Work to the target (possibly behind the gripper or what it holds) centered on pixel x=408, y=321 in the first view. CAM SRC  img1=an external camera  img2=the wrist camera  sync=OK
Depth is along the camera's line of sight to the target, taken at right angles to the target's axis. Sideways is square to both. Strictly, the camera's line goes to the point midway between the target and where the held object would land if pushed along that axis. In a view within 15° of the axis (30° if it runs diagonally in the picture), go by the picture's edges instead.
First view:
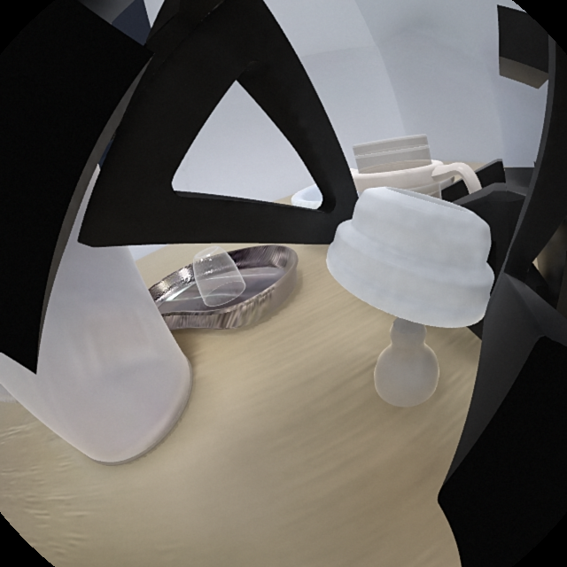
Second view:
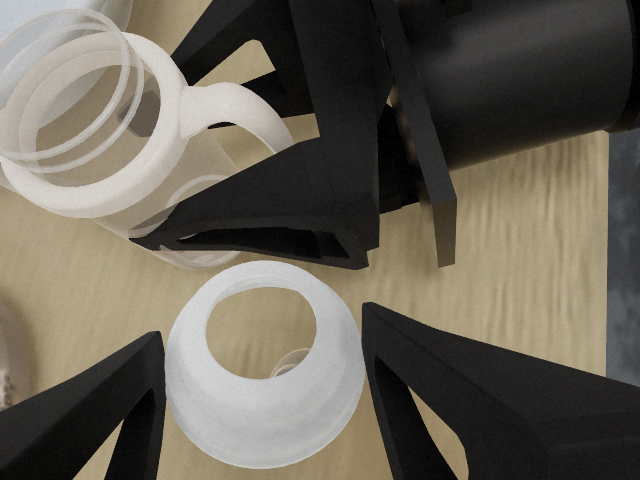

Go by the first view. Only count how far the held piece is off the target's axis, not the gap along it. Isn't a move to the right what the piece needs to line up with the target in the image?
No
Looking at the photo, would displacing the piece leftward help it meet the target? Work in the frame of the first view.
Yes
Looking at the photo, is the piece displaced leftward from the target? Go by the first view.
No
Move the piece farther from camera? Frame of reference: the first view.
No
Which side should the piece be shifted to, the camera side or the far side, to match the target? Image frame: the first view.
The camera side, 6.0 mm.
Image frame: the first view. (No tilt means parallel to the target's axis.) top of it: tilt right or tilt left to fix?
left
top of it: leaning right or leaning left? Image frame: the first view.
right
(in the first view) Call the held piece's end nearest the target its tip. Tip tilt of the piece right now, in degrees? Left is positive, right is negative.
+20°
